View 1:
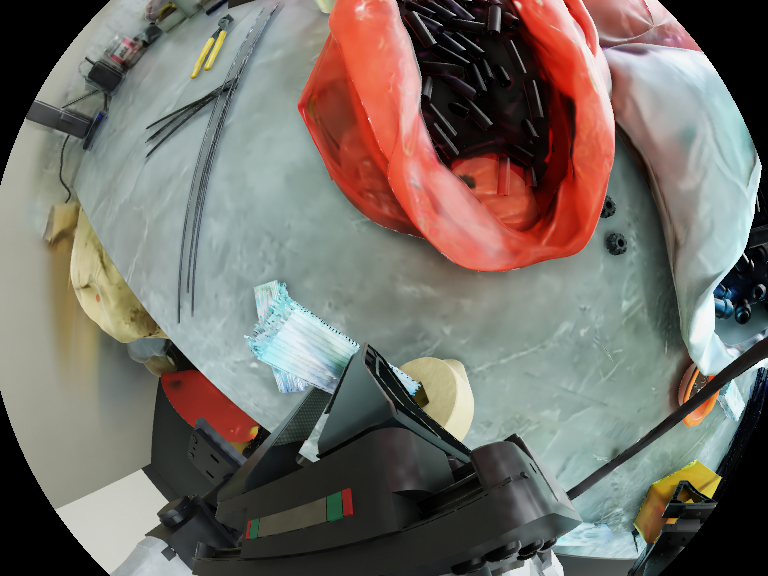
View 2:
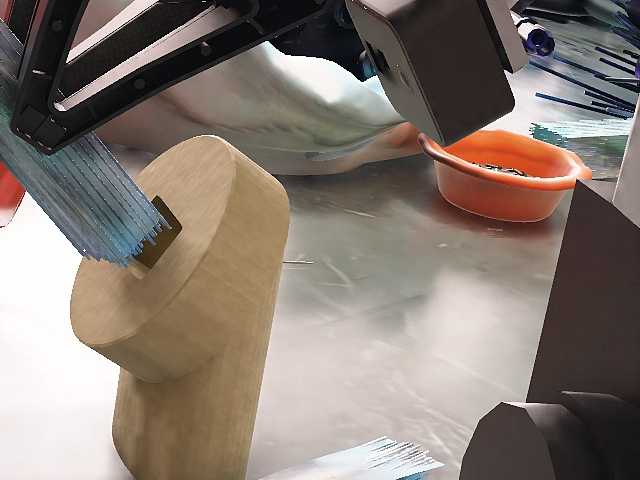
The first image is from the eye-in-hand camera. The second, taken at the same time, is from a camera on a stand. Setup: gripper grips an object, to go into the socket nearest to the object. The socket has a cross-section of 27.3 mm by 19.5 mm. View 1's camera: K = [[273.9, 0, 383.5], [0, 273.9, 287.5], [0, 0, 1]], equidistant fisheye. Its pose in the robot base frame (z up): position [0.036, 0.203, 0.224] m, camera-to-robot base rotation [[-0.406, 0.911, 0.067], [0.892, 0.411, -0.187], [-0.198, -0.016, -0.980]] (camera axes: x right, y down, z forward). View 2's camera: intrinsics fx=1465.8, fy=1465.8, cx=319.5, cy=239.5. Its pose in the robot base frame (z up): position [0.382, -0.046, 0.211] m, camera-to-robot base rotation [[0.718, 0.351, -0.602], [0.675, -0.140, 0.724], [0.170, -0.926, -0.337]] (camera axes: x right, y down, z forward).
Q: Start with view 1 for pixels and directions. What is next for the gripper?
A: Swing the object's back end 6.3° up in the image and 13.4° away from the camera, pivoting on its leading end. Roll it 21.2° clockwise, as seen from its back end. Shift the object 1.9 mm down in the image and 4.3 mm towards the camera. Then push it straight in.
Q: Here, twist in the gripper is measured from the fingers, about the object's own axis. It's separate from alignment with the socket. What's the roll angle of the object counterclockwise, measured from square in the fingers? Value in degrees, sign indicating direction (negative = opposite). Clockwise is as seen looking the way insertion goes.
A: 22.9
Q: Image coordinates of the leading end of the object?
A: (402, 396)
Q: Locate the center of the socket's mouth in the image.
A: (407, 403)
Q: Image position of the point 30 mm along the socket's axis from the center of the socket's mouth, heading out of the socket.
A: (375, 380)
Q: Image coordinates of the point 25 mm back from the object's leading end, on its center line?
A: (378, 384)
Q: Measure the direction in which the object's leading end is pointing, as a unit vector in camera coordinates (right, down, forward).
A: [0.57, 0.54, 0.62]
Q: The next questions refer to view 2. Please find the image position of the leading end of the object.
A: (128, 244)
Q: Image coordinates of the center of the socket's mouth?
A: (148, 237)
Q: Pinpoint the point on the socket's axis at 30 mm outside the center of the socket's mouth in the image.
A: (63, 179)
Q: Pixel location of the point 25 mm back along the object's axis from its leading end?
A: (74, 179)
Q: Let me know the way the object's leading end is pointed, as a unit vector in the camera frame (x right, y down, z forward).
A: [0.51, 0.69, 0.51]
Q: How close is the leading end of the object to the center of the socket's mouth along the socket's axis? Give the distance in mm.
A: 3.4 mm
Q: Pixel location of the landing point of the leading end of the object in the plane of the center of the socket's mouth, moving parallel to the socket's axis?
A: (138, 250)
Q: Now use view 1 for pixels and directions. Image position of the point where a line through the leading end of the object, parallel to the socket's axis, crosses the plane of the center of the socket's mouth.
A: (405, 398)
